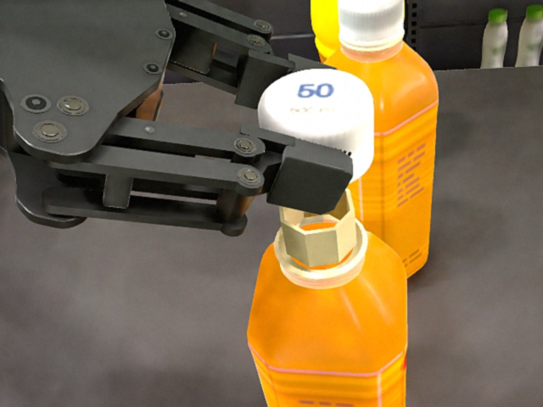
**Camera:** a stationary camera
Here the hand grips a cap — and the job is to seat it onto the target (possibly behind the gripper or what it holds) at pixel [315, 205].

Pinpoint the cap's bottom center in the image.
(318,154)
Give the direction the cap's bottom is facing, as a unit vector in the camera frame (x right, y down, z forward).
[0.12, 0.71, 0.70]
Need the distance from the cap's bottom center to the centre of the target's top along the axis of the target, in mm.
26.2 mm
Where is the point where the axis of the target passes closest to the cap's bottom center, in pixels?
(308,145)
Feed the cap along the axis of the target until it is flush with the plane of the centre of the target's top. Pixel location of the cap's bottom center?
(325,214)
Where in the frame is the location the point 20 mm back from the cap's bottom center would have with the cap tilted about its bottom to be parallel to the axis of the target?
(312,99)
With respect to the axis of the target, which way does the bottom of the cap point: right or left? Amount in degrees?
left, 1°
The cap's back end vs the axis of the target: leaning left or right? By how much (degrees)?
right, 1°
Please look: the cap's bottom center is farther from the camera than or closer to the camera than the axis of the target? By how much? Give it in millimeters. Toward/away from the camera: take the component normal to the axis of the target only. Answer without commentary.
closer, 4.7 mm
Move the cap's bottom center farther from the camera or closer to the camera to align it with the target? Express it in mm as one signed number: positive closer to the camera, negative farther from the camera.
-4.7
